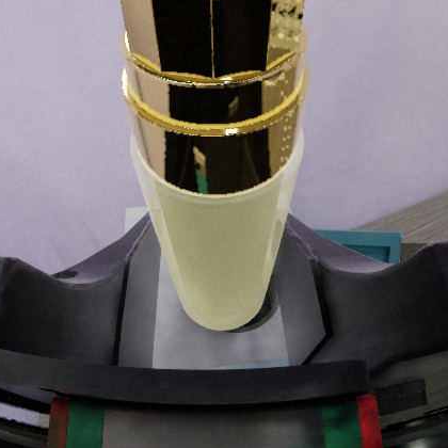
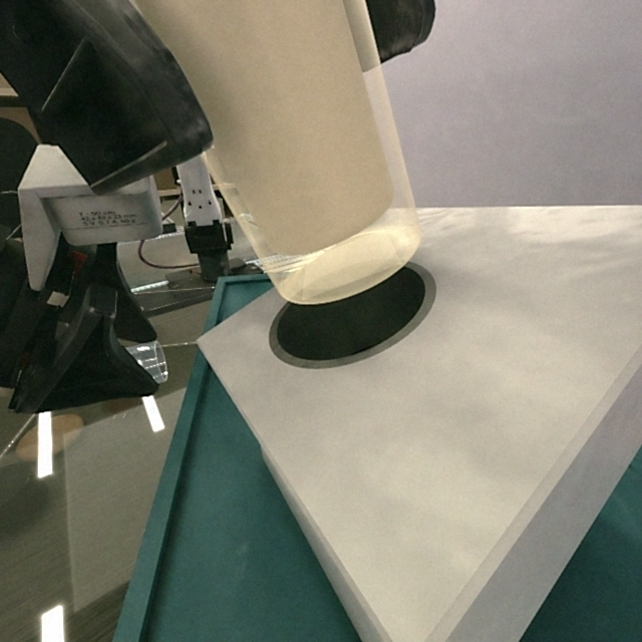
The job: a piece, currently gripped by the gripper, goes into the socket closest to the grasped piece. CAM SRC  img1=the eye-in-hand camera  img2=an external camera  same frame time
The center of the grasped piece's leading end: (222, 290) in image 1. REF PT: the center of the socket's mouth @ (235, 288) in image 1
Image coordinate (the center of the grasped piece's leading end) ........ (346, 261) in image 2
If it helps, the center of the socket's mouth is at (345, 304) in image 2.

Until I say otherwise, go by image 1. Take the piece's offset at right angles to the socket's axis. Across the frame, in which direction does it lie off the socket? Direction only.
left

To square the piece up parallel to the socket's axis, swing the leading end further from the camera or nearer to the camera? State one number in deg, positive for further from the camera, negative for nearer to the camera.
-0.7

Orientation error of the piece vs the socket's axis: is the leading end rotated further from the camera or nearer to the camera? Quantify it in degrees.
further, 0.7°

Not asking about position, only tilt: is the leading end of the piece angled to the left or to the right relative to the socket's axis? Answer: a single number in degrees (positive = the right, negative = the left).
-0.8

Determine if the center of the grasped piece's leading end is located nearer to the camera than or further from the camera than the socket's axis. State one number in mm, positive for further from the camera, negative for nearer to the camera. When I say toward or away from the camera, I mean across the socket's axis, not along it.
-4.2

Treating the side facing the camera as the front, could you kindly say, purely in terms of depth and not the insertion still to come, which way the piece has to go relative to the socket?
Toward the back
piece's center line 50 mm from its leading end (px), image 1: (220, 246)
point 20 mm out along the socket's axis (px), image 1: (236, 273)
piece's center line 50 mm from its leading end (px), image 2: (257, 40)
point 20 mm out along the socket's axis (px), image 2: (318, 240)
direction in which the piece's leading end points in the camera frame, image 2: [0.39, 0.76, 0.52]
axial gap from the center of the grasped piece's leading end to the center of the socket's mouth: 9.1 mm
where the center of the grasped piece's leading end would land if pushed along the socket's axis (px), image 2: (356, 287)
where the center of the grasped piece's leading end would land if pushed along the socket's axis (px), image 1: (222, 296)
